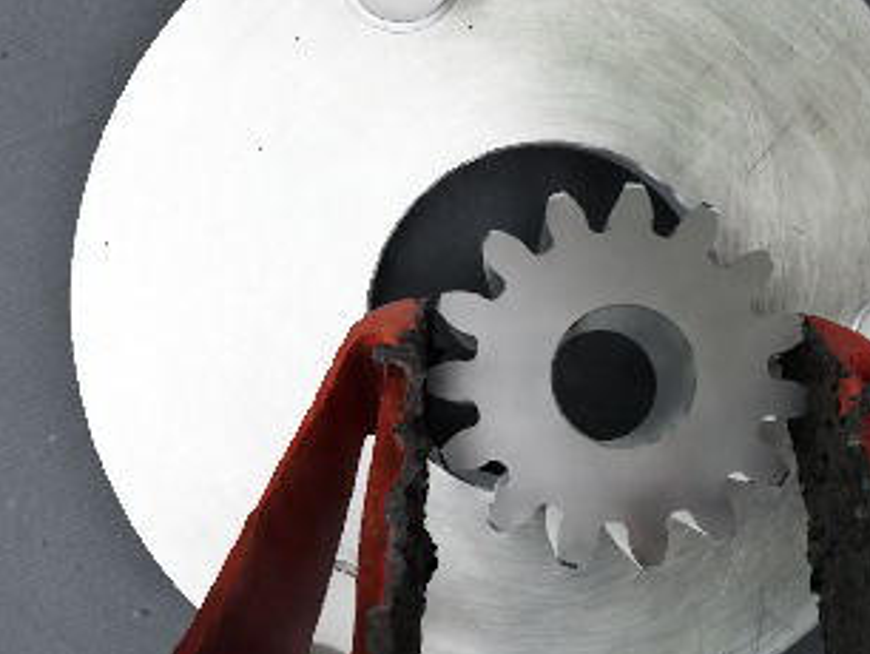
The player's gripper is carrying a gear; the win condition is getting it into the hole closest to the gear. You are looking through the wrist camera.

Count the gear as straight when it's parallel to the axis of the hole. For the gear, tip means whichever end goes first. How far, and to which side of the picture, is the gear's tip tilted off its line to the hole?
5° to the right
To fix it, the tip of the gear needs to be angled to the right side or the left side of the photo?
It needs to be angled to the left side.
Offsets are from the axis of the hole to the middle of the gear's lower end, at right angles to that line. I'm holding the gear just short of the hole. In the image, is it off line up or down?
down
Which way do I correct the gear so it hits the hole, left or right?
left
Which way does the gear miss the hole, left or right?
right
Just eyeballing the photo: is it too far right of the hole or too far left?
It's too far right.
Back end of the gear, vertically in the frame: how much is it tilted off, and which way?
15°, up
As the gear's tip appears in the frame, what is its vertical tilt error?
Tip tilted down
